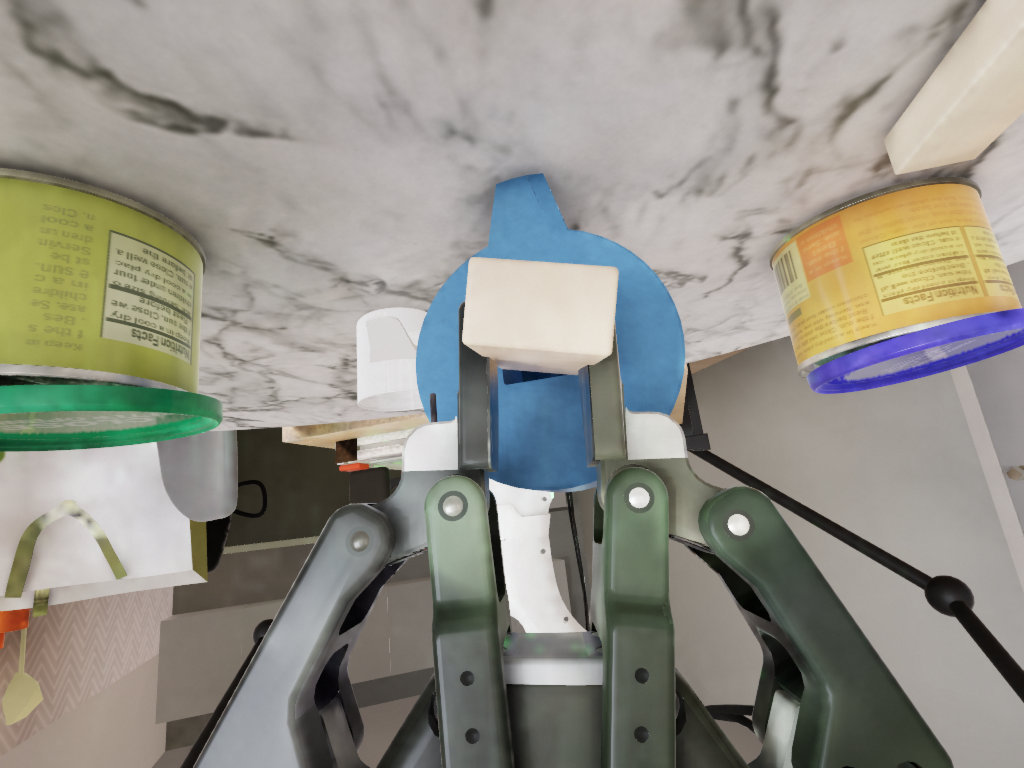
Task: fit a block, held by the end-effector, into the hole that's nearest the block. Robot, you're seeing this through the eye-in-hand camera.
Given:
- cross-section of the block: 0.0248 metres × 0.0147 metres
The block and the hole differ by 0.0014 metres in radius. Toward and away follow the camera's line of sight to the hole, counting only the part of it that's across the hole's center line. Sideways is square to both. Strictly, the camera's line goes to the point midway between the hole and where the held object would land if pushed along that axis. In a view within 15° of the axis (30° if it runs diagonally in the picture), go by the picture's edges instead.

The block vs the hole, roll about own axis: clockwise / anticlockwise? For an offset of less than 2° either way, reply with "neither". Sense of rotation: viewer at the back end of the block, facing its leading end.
Clockwise

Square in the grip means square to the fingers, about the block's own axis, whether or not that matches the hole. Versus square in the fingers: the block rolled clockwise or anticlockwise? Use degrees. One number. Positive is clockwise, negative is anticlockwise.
7.4

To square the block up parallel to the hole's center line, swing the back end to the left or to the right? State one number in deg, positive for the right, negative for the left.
-2.3

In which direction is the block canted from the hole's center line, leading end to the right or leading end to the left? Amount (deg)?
Left, 2.3°

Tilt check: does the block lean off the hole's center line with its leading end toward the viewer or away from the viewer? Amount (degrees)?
Away, 13.6°

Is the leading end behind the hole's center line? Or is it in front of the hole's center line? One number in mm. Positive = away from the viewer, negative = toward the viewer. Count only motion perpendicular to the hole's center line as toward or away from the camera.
0

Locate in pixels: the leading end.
(541, 348)

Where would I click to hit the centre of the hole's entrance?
(543, 351)

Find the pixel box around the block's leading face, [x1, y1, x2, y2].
[499, 322, 583, 375]

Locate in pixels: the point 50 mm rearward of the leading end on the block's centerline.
(540, 326)

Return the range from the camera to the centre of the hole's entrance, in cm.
16.3 cm

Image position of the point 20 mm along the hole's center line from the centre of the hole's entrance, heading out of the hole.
(532, 332)

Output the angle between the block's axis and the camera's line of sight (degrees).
5.4°

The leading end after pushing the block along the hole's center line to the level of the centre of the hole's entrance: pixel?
(542, 352)

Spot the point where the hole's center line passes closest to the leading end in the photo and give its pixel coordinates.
(541, 348)
